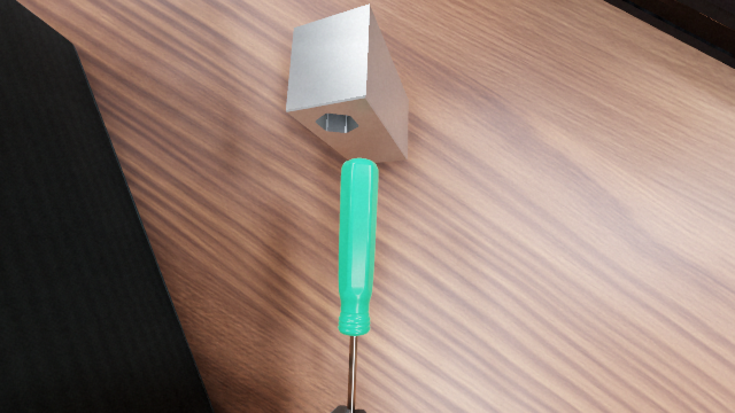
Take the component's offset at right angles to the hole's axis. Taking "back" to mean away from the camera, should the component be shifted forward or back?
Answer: back
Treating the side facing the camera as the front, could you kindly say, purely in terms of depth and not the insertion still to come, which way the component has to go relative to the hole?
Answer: Toward the back
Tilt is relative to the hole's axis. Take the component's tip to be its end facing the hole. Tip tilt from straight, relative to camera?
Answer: 3° toward the camera.
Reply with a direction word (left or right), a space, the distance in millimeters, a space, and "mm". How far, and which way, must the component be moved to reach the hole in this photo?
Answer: left 8.1 mm
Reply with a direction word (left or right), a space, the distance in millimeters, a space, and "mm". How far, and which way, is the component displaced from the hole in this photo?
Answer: right 8.1 mm
